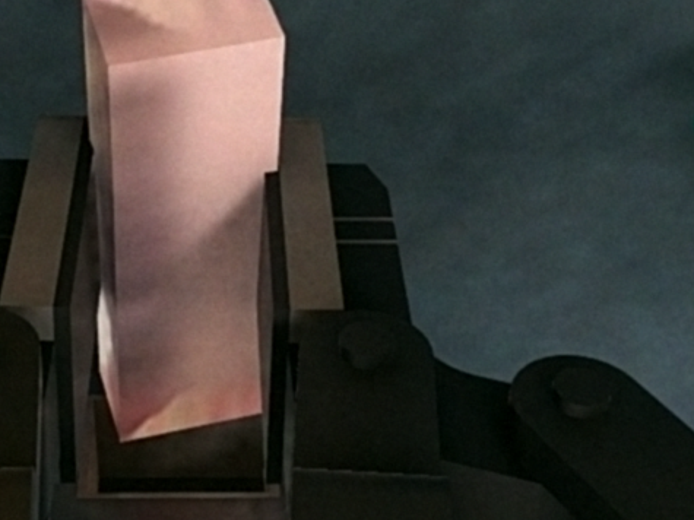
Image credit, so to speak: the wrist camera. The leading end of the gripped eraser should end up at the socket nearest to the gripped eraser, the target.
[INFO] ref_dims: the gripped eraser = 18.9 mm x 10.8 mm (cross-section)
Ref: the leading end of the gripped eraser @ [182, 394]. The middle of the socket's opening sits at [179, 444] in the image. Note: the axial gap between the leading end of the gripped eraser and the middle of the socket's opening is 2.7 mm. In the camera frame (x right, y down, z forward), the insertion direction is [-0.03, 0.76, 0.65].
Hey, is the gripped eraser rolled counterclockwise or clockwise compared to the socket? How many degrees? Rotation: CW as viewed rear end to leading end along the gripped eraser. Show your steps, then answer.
Across its leading end, its midline runs from [109, 411] to [253, 377]
Matched to the socket, that would run from [107, 393] to [256, 394]
So it's rolled about 16° counterclockwise
Answer: counterclockwise, 16°
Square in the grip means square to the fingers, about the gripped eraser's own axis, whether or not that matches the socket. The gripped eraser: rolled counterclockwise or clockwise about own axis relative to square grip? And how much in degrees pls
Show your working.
Across its leading end, its midline runs from [109, 411] to [253, 377]
Square in the fingers, that would run from [107, 393] to [256, 394]
So it's rolled about 16° counterclockwise
Answer: counterclockwise, 16°
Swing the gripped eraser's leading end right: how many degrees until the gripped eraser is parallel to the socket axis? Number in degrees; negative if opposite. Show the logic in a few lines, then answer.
Leading end at [182, 394]
50 mm back along its center line: [186, 128]
If it were straight, that would be at [177, 93]
The difference has a component of 9.0 px right
At about 9.47 px/mm, that's 9.0 / 9.47 = 1.0 mm
Its rear end leans asin(1.0 / 50) = 1° that way, so its leading end points left
Answer: 1
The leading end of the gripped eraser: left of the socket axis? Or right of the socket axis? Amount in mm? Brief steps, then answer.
Leading end at [182, 394], socket at [179, 444]
Gap along the axis ≈ 2.7 mm
Pushed straight in, it lands at [182, 407]
Its miss has a component of 4.0 px right
Scale that way ≈ 7.92 px/mm
Offset = 4.0 / 7.92 = 0.5 mm
Answer: right, 0.5 mm
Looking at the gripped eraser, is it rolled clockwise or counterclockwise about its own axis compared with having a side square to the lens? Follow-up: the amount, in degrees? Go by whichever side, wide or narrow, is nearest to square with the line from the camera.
counterclockwise, 16°
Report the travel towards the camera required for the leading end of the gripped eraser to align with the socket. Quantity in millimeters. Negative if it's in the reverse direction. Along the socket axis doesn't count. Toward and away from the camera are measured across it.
5.9
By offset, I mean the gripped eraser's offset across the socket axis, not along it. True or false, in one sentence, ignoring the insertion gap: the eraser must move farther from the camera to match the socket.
False, it must not move farther from the camera.
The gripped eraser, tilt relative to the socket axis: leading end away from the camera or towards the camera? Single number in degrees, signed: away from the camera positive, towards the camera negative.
6
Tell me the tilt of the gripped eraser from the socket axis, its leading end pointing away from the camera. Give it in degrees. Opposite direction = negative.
6
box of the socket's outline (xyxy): [85, 399, 270, 493]
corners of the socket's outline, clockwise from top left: [93, 399], [267, 399], [270, 492], [85, 493]
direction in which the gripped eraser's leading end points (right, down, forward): [-0.05, 0.69, 0.72]
